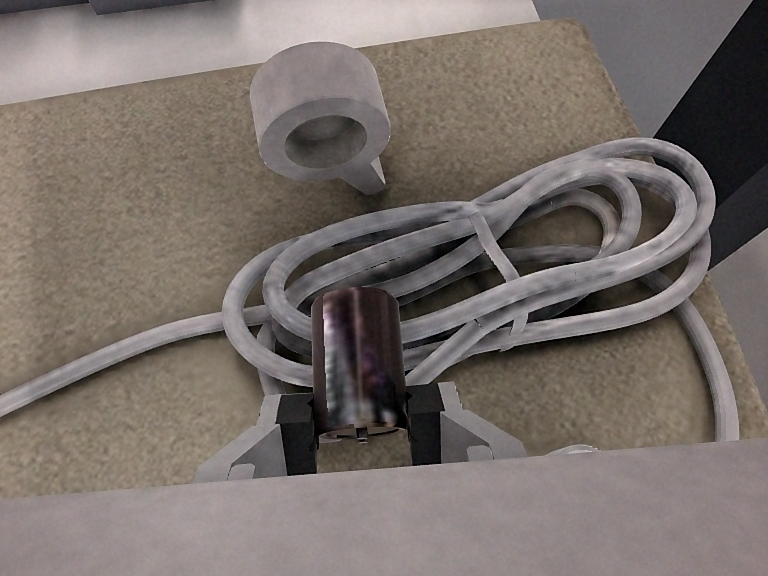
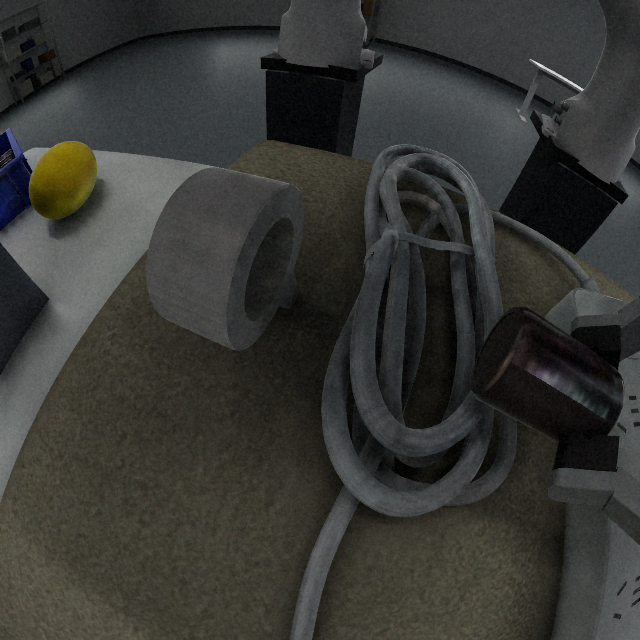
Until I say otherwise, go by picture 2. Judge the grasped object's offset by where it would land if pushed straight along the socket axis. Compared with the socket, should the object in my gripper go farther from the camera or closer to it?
It should go farther from the camera.

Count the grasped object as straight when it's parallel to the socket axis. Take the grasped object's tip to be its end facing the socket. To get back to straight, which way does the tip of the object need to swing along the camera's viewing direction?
Toward the camera

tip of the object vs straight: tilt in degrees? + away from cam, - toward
+4.9°

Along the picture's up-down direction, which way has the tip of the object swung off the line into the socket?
Upward

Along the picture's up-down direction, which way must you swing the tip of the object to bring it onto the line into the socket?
Downward

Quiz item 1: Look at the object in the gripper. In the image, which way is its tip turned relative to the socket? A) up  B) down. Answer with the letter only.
A

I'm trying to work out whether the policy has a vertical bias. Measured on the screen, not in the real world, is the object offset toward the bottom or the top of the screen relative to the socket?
Top
